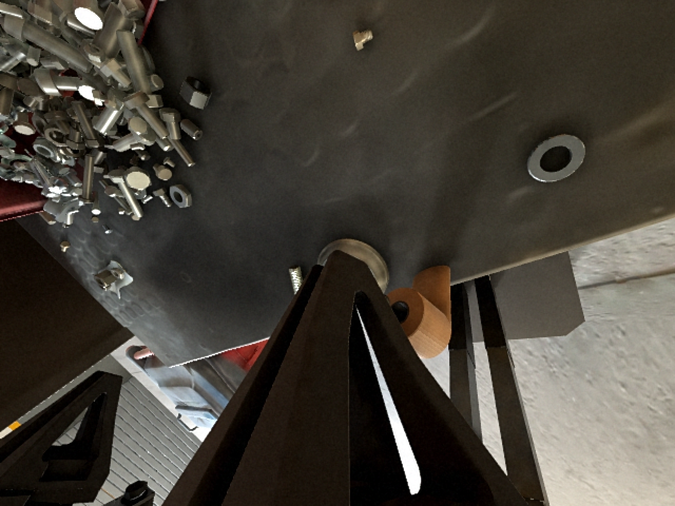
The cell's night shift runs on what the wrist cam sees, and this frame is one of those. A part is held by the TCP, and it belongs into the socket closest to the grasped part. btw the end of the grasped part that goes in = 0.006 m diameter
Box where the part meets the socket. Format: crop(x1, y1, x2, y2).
crop(320, 260, 430, 370)
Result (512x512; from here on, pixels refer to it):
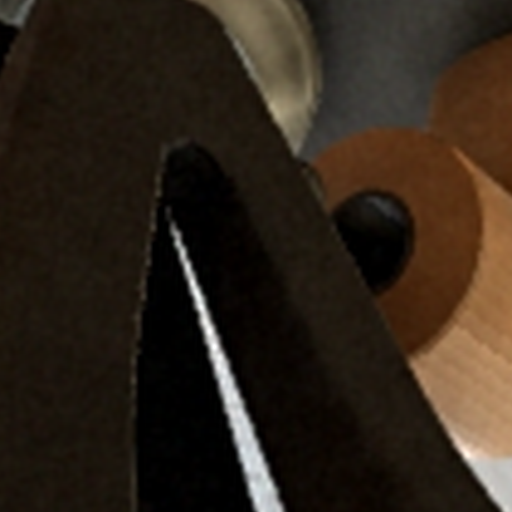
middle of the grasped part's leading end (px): x=304, y=205
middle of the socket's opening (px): x=362, y=244
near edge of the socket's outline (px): x=396, y=268
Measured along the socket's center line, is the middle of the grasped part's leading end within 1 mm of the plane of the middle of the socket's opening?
no
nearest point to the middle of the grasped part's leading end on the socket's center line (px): x=302, y=200
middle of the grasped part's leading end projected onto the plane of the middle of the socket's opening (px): x=365, y=249
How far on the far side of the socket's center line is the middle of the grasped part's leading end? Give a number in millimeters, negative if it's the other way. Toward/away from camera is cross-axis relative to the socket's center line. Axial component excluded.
-0.5
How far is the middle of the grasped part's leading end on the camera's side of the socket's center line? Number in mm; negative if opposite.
0.5
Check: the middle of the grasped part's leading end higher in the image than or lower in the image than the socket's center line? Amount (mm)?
0.2 mm lower
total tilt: 7.5°
